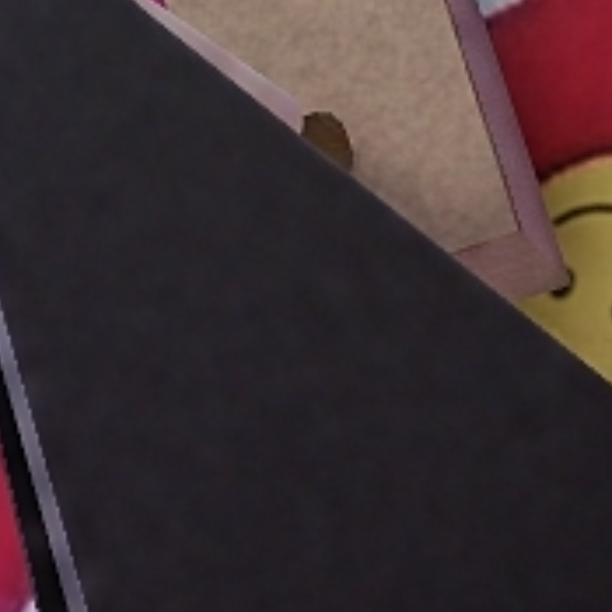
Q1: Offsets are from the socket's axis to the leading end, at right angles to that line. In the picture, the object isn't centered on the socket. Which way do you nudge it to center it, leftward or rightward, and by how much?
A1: Leftward, 3.3 mm
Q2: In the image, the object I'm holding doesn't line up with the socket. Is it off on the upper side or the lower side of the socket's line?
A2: lower
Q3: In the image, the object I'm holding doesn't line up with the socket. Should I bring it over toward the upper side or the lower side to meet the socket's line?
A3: upper
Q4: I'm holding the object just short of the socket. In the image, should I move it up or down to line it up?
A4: up
